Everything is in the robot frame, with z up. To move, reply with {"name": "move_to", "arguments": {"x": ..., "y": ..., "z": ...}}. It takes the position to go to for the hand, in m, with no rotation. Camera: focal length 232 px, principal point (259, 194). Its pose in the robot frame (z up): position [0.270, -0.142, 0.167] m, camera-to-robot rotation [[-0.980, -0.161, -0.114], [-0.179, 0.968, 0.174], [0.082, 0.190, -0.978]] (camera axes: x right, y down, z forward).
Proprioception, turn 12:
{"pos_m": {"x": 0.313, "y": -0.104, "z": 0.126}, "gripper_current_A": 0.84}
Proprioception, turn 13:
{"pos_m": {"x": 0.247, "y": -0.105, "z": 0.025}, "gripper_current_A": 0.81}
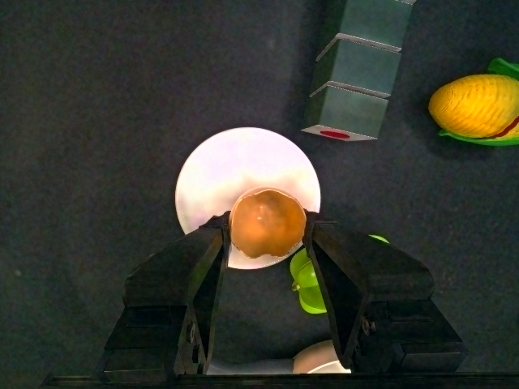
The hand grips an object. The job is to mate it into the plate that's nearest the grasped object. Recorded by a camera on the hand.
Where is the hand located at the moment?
{"x": 0.247, "y": -0.105, "z": 0.025}

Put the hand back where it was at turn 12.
{"name": "move_to", "arguments": {"x": 0.313, "y": -0.104, "z": 0.126}}

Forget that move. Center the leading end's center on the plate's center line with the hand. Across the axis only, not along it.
{"name": "move_to", "arguments": {"x": 0.254, "y": -0.105, "z": 0.025}}
